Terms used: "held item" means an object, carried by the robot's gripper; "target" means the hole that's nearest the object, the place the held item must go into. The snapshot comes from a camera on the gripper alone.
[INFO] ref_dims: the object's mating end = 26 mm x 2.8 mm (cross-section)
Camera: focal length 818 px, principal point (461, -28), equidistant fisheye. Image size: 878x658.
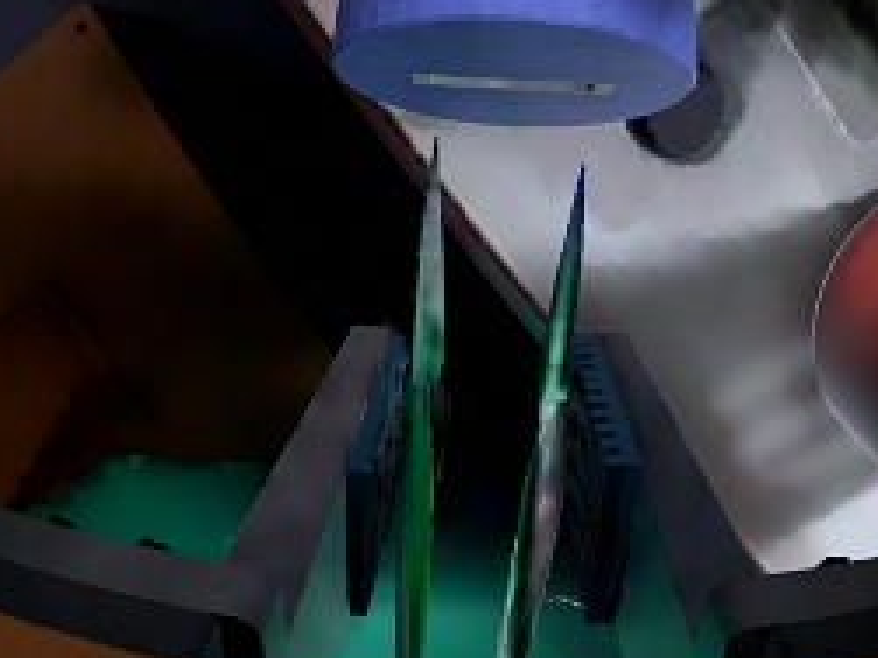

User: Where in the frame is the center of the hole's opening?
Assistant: (512, 84)

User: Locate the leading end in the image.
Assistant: (511, 145)

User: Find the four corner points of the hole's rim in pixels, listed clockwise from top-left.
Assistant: (430, 75), (595, 84), (592, 92), (432, 83)

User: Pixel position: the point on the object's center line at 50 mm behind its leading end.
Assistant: (483, 455)

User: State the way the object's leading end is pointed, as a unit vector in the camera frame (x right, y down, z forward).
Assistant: [0.09, -0.91, 0.40]

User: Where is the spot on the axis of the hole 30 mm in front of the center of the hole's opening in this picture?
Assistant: (502, 256)

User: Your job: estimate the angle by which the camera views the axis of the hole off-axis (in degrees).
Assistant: 73.5°

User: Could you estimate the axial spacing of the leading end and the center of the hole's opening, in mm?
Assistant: 12.6 mm

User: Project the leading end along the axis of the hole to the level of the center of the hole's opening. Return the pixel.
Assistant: (515, 71)

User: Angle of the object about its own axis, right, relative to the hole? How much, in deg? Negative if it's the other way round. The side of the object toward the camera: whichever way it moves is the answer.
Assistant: 11.7

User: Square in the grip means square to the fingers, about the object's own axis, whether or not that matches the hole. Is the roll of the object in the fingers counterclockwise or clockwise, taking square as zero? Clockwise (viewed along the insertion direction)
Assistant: Clockwise

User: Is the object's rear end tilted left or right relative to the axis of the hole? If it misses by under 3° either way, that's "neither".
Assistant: neither

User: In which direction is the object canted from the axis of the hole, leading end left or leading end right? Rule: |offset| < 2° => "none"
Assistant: none

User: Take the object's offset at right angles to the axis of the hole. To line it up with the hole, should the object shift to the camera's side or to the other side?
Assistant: the other side

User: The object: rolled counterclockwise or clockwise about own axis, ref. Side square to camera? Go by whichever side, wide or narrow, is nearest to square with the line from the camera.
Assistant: Clockwise

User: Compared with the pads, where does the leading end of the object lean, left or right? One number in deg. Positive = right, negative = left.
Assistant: 3.0

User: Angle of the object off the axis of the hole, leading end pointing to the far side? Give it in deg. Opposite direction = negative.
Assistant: -0.6

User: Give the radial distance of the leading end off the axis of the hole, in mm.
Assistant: 7.8 mm
